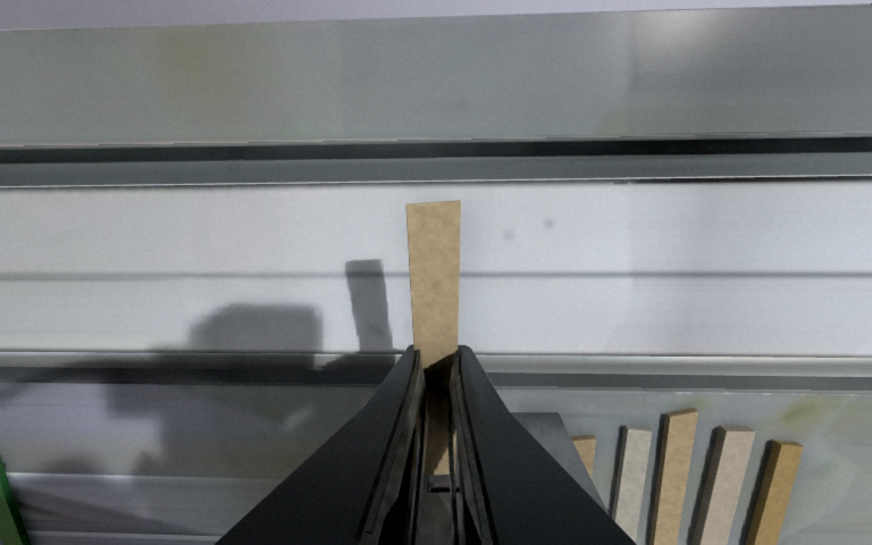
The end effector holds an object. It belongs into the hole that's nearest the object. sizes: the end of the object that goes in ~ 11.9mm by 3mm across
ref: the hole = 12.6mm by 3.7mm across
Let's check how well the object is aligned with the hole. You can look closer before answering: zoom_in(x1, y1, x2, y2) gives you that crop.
zoom_in(330, 350, 510, 530)
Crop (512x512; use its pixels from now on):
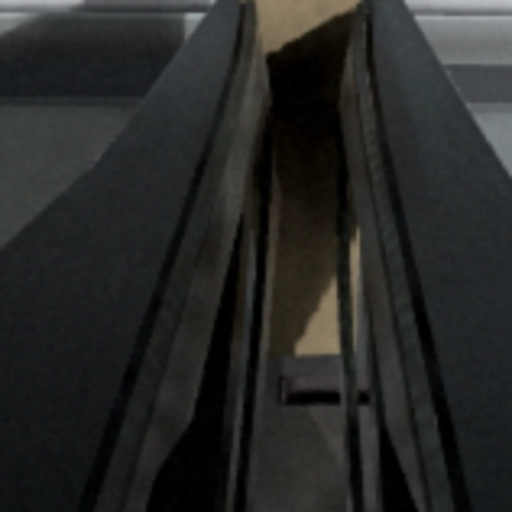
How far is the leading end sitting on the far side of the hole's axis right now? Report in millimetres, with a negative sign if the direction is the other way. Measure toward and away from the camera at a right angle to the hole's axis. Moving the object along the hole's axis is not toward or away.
3.7
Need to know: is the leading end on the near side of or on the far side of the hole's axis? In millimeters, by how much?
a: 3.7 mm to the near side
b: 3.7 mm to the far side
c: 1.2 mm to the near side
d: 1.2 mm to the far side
b
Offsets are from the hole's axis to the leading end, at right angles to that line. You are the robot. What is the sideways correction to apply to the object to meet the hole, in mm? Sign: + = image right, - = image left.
+3.3 mm
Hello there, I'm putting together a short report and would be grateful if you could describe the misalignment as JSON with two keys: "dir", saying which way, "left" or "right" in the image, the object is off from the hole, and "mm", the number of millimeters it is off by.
{"dir": "left", "mm": 3.3}
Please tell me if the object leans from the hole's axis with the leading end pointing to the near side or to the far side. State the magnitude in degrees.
far side, 7 degrees
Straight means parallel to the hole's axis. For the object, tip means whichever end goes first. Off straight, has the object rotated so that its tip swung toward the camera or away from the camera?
Away from the camera
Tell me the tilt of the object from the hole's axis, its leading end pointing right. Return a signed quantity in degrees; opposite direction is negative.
0
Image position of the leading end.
[307, 346]
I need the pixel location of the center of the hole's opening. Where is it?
[336, 390]
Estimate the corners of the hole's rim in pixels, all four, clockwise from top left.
[283, 376], [390, 377], [392, 405], [281, 404]
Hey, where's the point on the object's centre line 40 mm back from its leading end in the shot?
[300, 71]
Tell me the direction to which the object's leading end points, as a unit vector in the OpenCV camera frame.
[0.02, 0.93, 0.36]
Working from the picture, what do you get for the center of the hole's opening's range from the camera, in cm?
13.1 cm
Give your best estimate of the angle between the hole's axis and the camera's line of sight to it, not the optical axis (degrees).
43 degrees
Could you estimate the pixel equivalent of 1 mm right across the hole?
8.7
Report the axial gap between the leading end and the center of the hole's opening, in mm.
2.6 mm
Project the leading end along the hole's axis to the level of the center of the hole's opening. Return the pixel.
[308, 364]
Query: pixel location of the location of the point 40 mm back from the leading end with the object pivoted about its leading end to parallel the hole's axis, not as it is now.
[299, 44]
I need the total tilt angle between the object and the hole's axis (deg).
7 degrees
